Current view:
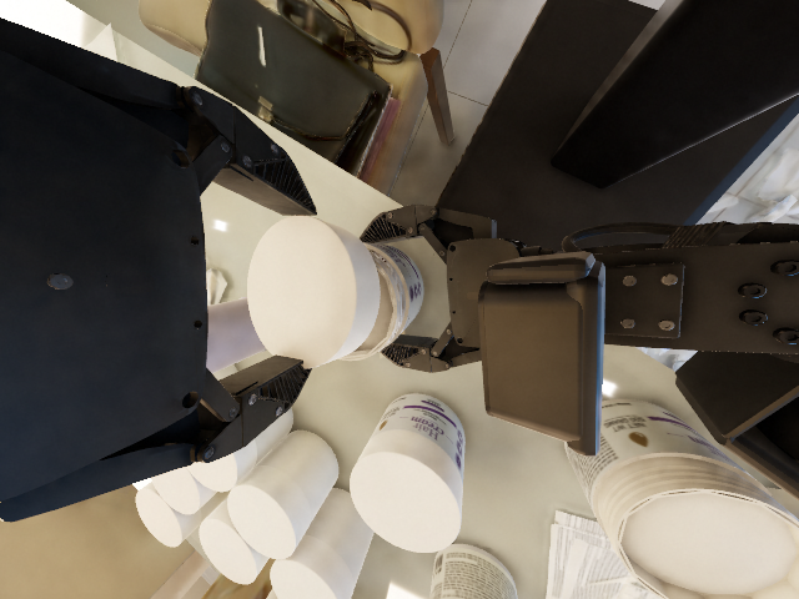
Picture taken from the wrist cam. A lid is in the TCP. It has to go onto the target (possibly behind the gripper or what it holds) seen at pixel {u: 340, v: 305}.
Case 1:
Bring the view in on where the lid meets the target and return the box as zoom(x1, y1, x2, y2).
zoom(190, 170, 460, 440)
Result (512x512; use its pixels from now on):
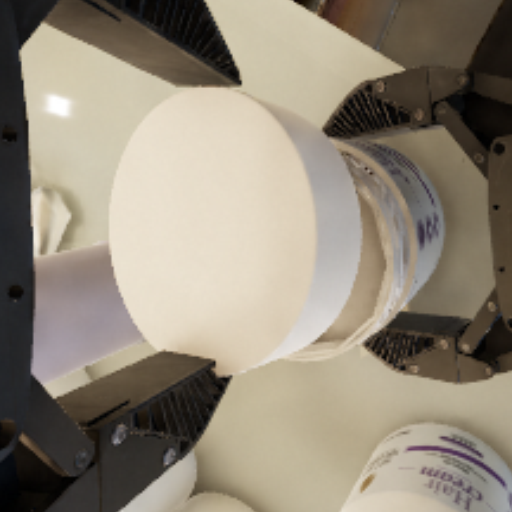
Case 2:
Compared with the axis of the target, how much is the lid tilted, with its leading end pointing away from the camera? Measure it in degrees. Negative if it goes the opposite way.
-6
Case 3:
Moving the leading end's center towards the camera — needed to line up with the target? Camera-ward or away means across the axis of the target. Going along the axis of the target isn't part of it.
Yes
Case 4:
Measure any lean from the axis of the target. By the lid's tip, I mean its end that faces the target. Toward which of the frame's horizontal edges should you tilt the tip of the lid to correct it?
Toward the top edge
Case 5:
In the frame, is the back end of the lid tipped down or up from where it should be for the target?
up
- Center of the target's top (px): [286, 256]
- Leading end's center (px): [252, 232]
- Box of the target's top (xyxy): [194, 142, 393, 361]
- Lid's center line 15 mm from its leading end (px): [223, 232]
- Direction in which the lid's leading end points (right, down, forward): [0.43, -0.04, 0.90]
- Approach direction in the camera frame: [0.30, -0.19, 0.94]
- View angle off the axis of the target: 34°
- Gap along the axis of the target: 10.1 mm
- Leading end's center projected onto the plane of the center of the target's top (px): [267, 228]
